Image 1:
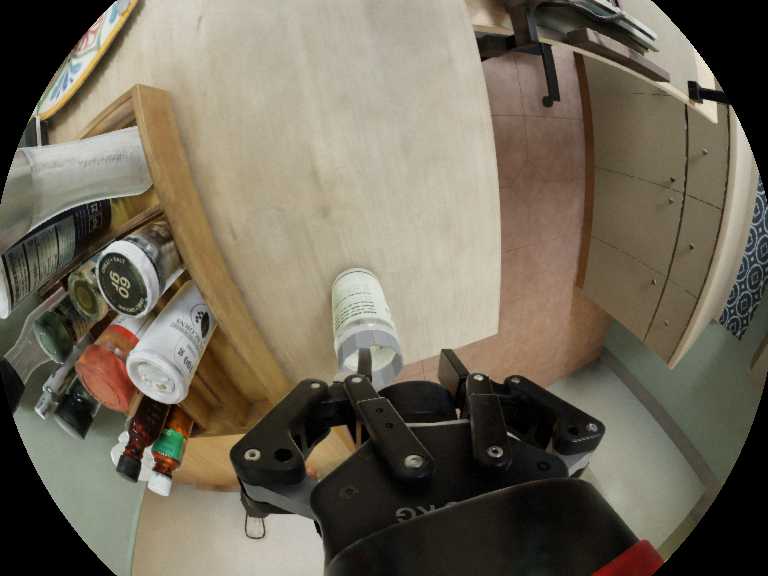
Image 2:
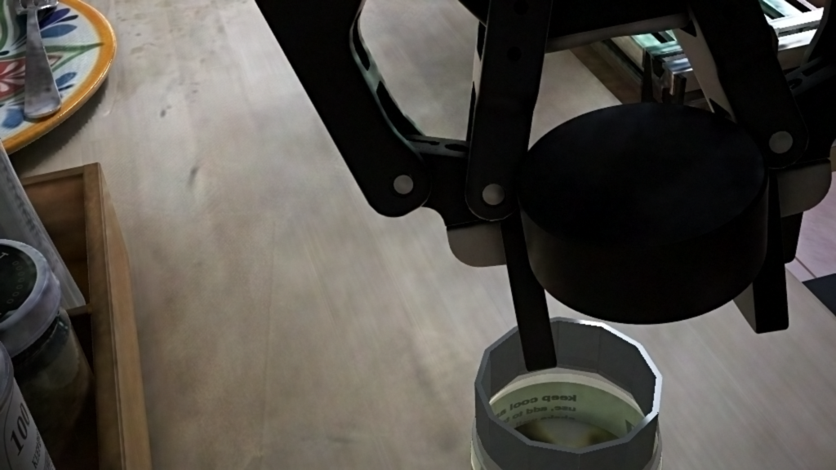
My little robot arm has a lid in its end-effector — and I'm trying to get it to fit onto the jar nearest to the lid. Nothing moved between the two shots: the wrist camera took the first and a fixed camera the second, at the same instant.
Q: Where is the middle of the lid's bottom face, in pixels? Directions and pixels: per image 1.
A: (409, 407)

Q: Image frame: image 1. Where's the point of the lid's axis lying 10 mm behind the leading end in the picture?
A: (411, 422)

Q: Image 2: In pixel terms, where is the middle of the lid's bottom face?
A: (643, 243)

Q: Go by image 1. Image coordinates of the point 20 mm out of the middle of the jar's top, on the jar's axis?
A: (377, 392)

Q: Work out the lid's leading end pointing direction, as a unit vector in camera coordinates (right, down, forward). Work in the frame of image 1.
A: [-0.05, -0.51, 0.86]

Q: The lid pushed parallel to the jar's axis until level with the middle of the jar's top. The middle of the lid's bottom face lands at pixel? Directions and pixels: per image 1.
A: (395, 363)

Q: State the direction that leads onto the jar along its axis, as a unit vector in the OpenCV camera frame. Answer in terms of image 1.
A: [-0.19, -0.48, 0.86]

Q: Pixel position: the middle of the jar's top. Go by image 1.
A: (372, 368)

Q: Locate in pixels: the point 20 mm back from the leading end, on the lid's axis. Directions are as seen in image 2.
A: (639, 167)

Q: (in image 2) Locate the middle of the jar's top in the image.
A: (568, 379)

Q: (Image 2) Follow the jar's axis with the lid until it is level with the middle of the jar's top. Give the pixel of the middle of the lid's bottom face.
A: (630, 365)

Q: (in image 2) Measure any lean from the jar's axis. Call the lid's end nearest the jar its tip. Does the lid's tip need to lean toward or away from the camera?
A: It needs to lean toward the camera.

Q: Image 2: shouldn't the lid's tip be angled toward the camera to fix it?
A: yes

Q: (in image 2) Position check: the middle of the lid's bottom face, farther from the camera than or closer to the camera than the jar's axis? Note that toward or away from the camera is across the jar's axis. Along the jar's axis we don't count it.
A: Farther
